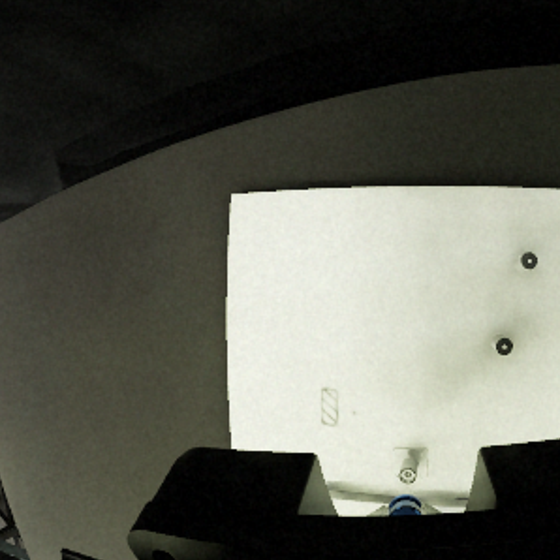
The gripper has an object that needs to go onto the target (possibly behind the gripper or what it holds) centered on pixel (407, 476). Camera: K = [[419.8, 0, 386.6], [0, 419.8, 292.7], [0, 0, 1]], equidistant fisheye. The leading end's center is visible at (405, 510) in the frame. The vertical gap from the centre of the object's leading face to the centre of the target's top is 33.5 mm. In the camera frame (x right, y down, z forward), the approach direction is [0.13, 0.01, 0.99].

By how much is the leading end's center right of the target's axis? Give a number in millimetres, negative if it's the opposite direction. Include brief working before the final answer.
Leading end at (405, 510), target at (407, 476)
Gap along the axis ≈ 33.5 mm
Pushed straight on, it lands at (412, 476)
Its miss has a component of 4.5 px right
Scale that way ≈ 2.1 px/mm
Offset = 4.5 / 2.1 = 2.1 mm
Answer: +2.1
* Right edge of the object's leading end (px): (423, 513)
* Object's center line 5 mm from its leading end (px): (405, 514)
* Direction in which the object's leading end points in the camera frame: [0.03, 0.19, 0.98]
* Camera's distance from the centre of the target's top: 20.6 cm
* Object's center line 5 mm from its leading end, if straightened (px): (404, 516)
